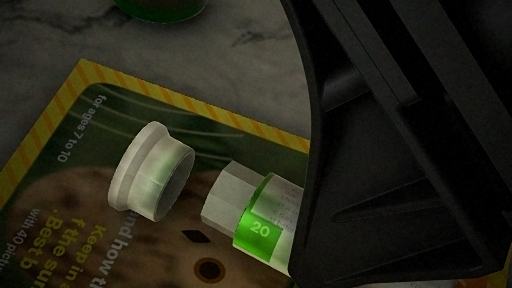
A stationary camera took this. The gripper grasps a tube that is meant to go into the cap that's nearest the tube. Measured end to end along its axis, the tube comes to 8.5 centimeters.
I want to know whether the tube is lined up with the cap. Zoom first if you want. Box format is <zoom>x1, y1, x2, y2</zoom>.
<zoom>120, 60, 340, 280</zoom>
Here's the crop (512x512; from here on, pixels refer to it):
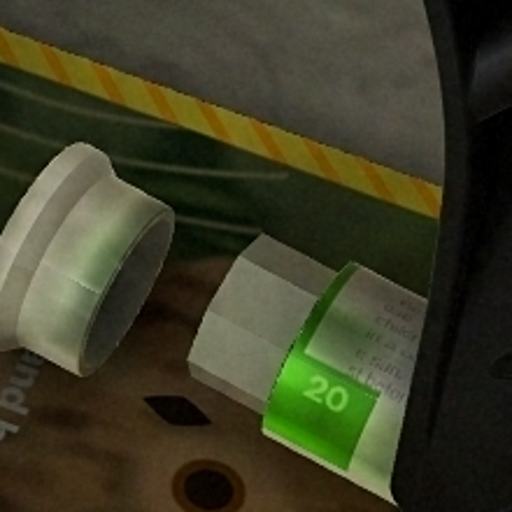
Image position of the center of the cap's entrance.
[127, 292]
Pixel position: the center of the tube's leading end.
[226, 304]
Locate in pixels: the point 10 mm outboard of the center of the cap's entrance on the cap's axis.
[185, 323]
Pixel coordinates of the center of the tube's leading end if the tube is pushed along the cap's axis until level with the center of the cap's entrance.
[141, 259]
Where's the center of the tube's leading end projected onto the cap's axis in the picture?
[211, 337]
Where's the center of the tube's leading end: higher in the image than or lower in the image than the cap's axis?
Higher
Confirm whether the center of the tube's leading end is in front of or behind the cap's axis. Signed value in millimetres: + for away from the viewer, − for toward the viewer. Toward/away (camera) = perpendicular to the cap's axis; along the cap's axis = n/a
-2
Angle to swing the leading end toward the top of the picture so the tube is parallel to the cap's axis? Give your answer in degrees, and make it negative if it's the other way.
0
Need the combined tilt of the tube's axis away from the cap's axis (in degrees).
1°
